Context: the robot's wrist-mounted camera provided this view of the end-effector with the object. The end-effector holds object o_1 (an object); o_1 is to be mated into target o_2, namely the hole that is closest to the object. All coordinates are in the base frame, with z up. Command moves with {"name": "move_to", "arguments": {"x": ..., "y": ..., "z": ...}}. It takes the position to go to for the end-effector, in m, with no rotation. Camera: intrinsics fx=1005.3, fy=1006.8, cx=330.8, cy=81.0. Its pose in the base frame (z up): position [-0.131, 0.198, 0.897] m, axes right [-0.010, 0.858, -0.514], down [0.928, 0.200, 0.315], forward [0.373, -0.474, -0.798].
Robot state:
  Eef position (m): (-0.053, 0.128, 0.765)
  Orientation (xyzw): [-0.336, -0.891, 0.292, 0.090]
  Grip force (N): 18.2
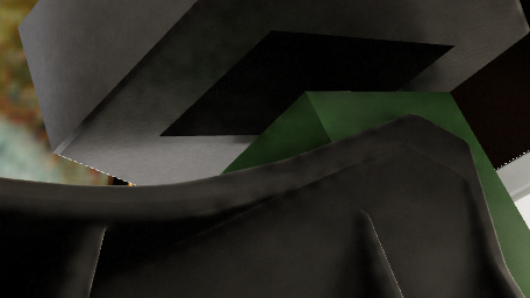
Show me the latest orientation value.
[-0.336, -0.891, 0.292, 0.090]

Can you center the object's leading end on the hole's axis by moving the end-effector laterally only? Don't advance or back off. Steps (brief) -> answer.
Now at (-0.053, 0.128, 0.765)
Move by (-0.009, 0.003, 0.009)
x: -0.053 - 0.009 = -0.062
y: 0.128 + 0.003 = 0.131
z: 0.765 + 0.009 = 0.774
Answer: {"name": "move_to", "arguments": {"x": -0.062, "y": 0.131, "z": 0.774}}
